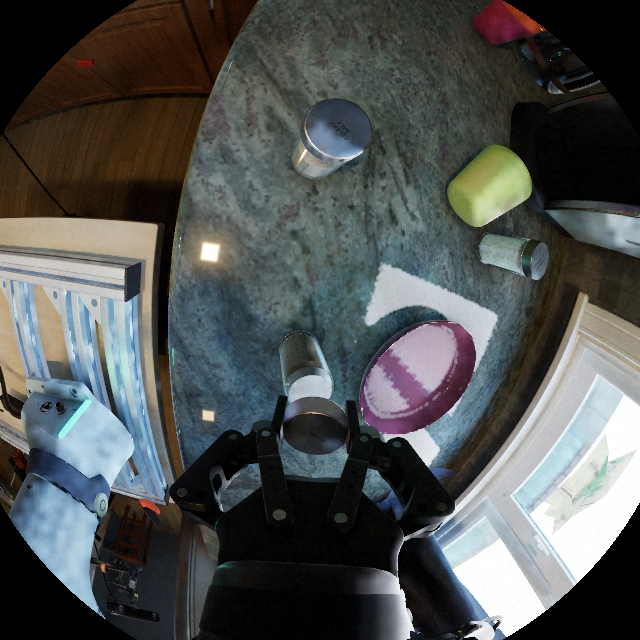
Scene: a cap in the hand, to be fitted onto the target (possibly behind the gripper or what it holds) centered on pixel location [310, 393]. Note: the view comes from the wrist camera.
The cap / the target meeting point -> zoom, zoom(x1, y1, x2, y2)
zoom(250, 340, 380, 470)
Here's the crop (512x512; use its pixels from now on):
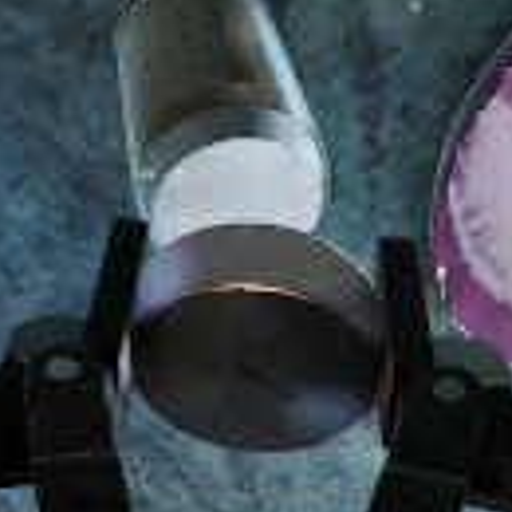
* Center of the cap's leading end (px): (257, 316)
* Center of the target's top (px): (238, 212)
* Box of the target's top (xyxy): [145, 135, 330, 281]
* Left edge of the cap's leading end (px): (138, 324)
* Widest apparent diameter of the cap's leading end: 249 px
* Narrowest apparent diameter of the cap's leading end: 174 px
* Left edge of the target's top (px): (146, 235)
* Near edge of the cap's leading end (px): (233, 220)
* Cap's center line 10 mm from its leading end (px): (252, 355)
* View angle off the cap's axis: 44°
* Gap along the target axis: 37.9 mm
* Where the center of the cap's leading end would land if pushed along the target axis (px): (224, 191)

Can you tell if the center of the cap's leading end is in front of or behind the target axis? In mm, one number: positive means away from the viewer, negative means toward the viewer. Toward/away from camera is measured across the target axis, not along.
-6.5

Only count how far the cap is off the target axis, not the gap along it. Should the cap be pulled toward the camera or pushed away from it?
pushed

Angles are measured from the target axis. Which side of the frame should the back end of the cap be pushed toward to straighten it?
Right
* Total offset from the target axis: 6.7 mm
